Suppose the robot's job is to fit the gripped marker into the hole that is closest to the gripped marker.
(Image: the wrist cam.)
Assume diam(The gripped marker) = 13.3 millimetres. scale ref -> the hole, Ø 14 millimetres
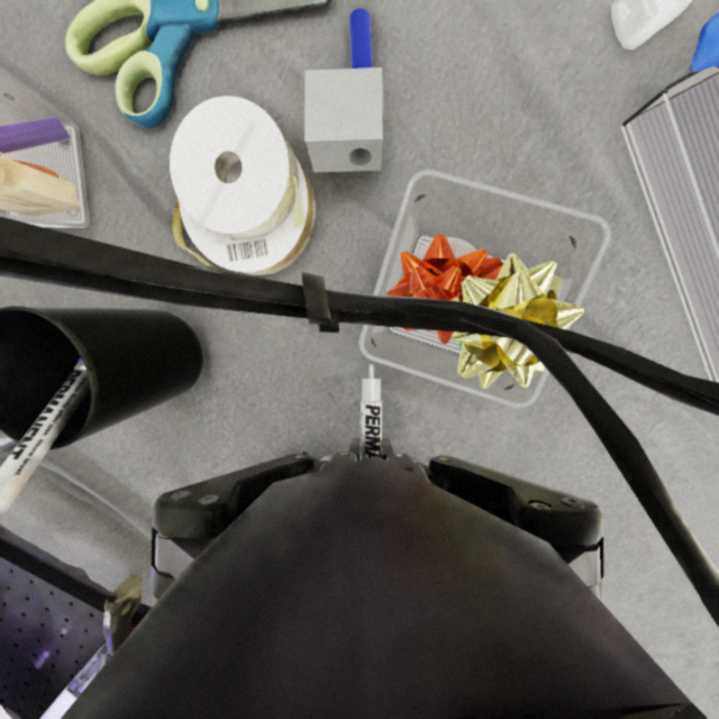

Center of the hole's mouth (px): (360, 157)
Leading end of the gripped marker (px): (371, 363)
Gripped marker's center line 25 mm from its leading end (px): (371, 406)
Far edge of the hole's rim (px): (360, 165)
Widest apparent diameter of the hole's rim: 22 px
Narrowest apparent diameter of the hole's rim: 17 px
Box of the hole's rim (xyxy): [349, 148, 371, 165]
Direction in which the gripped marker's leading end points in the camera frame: [0.01, -1.00, 0.08]
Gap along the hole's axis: 129 mm
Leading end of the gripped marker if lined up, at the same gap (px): (362, 363)
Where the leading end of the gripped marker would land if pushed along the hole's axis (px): (369, 160)
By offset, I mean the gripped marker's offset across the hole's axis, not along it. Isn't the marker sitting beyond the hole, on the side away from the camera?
Yes
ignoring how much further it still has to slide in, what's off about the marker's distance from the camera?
it's too far
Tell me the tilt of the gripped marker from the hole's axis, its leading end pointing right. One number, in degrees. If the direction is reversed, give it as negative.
1
